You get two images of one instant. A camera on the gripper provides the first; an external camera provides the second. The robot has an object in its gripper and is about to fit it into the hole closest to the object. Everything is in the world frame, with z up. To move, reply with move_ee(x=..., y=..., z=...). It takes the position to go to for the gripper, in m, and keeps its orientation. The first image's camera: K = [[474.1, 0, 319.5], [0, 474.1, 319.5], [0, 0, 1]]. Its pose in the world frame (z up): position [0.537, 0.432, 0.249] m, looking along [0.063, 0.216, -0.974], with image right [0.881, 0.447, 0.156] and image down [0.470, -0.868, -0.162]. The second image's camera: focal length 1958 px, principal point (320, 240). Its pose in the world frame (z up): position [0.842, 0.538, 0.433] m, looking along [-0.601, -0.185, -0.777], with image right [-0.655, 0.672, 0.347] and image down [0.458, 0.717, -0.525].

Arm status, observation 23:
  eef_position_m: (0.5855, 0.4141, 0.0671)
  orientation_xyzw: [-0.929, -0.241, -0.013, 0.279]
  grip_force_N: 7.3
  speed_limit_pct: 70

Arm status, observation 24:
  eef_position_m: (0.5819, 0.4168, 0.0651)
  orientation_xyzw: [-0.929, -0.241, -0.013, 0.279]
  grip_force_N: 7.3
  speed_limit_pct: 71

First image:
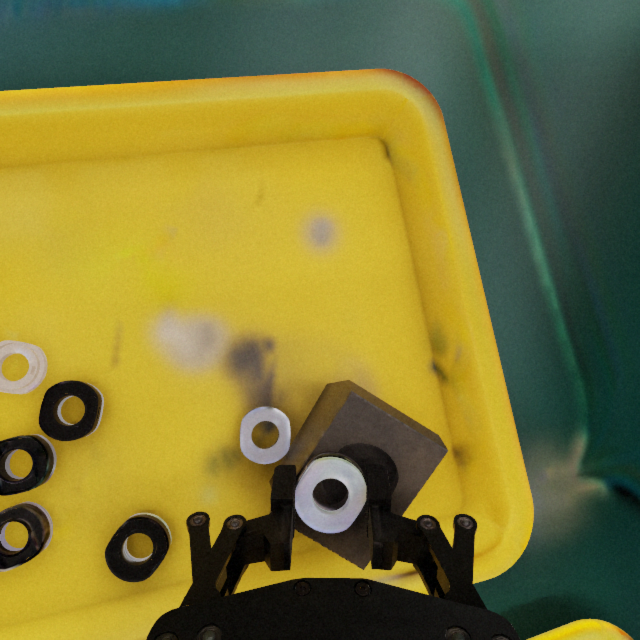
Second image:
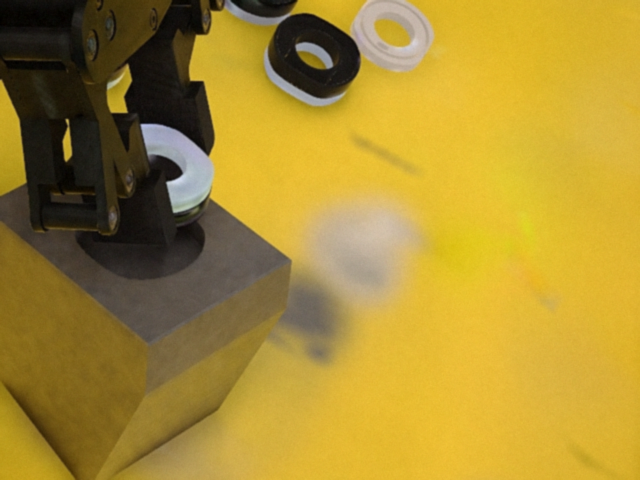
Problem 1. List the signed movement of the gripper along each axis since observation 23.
(-0.0036, 0.0027, -0.0020)

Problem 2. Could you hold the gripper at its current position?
move_ee(x=0.5819, y=0.4168, z=0.0651)
